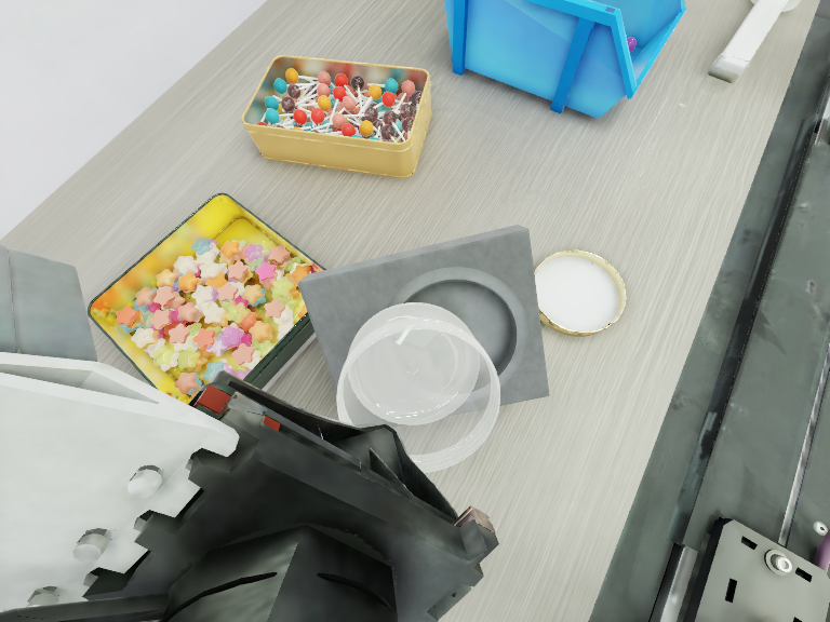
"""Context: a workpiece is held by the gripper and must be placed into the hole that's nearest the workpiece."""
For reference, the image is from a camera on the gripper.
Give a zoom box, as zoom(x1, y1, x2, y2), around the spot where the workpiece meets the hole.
zoom(200, 160, 520, 480)
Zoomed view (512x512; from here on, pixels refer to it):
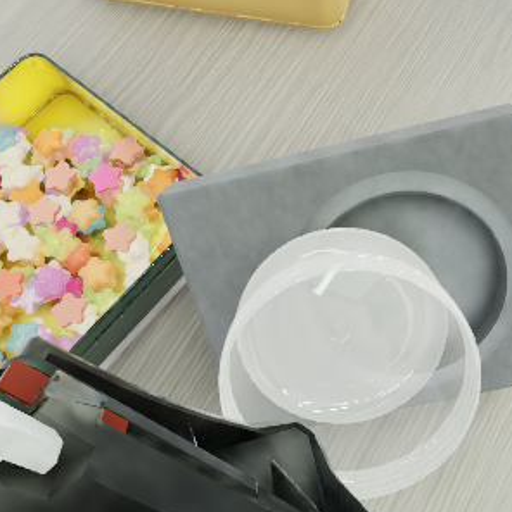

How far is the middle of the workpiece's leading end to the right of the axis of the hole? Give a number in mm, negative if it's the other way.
-27.4
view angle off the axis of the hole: 25 deg
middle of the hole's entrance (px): (405, 288)
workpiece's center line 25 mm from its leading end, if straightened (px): (341, 356)

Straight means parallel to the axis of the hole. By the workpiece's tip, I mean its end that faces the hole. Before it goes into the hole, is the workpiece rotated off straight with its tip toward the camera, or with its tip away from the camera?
It's rotated with its tip away from the camera.

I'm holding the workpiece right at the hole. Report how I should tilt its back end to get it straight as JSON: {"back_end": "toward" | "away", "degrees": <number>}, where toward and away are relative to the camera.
{"back_end": "away", "degrees": 4}
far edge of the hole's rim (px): (414, 374)
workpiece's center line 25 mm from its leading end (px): (345, 351)
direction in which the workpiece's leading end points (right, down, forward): [-0.07, -0.27, 0.96]

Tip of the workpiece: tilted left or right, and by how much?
Left by 4°

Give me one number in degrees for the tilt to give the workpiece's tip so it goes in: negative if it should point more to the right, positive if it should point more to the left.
-4°
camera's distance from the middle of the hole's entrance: 23.2 cm

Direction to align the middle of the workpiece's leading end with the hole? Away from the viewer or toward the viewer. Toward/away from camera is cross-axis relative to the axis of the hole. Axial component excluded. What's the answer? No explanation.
toward

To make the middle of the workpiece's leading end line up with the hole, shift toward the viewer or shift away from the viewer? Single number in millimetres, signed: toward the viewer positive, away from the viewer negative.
7.0
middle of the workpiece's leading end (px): (341, 322)
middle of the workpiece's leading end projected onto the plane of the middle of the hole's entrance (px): (341, 311)
